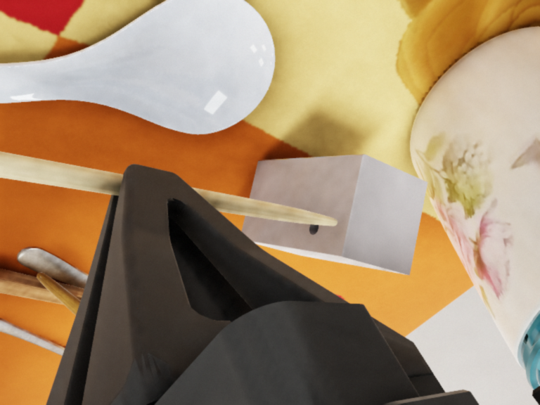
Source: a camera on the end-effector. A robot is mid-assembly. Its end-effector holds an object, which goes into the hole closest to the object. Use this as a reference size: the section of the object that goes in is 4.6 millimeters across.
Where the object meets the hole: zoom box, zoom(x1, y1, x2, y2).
zoom(260, 150, 390, 280)
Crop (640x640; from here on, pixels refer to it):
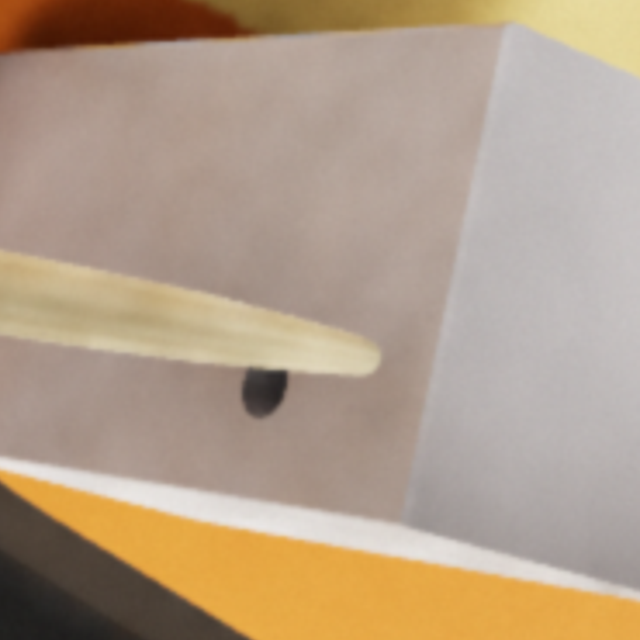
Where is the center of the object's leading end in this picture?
(370, 357)
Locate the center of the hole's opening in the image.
(264, 385)
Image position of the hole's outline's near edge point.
(285, 392)
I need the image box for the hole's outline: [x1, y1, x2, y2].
[242, 352, 287, 418]
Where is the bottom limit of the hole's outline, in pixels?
(254, 417)
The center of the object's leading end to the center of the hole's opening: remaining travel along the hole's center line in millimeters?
2.9 mm
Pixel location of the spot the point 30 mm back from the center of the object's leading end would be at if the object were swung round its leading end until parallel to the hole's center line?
(50, 254)
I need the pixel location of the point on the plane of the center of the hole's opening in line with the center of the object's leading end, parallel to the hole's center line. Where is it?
(398, 366)
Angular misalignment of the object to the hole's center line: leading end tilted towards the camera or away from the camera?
Away
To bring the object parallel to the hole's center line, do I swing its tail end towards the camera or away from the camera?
Away
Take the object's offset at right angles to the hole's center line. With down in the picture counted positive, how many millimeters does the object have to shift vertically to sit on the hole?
4.4 mm
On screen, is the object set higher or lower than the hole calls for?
higher
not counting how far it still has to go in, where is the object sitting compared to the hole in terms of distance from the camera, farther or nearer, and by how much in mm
nearer, 13.9 mm
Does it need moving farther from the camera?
Yes.
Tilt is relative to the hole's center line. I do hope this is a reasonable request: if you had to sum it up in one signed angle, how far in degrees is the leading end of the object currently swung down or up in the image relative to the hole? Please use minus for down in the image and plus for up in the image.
+5°
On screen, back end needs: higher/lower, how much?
Higher, 5°
